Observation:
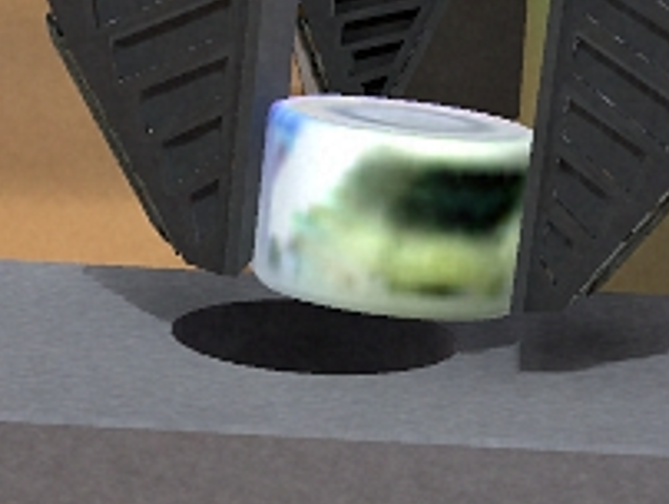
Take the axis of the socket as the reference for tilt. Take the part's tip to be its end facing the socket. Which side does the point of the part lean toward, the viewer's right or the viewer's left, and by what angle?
The viewer's left, 4°
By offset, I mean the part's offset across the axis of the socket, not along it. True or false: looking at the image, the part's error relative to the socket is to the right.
True
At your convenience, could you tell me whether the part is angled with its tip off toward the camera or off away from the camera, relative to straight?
Toward
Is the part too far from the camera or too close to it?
Too far from the camera, by 3.6 mm.
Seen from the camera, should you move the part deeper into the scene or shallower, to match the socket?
Shallower
